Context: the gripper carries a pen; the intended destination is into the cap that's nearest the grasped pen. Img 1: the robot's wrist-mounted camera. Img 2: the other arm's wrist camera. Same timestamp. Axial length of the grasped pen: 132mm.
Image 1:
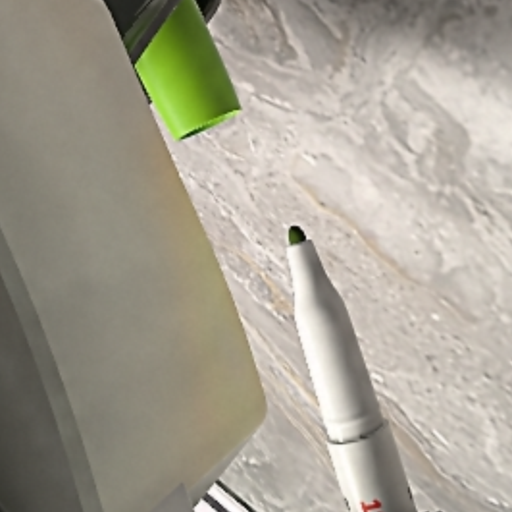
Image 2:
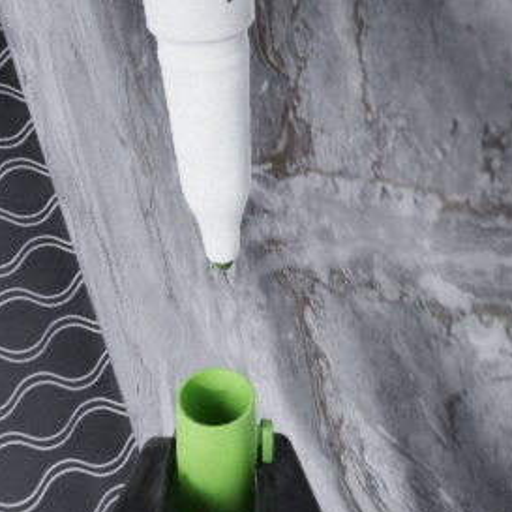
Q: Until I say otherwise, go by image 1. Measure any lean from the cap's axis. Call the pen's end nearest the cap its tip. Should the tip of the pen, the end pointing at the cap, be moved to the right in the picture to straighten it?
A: No
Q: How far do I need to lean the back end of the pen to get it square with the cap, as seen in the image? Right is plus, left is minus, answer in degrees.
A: 8°
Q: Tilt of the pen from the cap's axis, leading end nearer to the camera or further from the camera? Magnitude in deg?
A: further, 1°
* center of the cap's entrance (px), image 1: (208, 125)
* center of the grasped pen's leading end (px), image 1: (293, 225)
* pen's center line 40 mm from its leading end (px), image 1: (371, 476)
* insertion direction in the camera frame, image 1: [-0.43, -0.90, -0.09]
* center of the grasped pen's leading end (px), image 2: (224, 268)
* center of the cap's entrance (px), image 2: (215, 396)
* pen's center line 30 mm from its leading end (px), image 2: (203, 45)
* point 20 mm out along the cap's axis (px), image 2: (212, 282)
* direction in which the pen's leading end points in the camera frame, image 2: [0.06, 0.77, 0.63]
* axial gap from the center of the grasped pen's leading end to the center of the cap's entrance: 18.5 mm
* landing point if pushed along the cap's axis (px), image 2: (226, 371)
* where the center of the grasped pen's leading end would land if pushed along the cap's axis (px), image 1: (238, 110)
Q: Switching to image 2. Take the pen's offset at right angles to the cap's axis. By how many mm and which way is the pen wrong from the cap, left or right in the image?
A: 1.6 mm right
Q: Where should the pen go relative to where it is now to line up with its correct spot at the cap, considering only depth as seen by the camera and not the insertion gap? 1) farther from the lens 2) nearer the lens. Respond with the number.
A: 2
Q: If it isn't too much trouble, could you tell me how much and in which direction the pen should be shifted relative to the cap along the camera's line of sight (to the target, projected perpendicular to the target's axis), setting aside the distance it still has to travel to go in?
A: 4.6 mm toward the camera
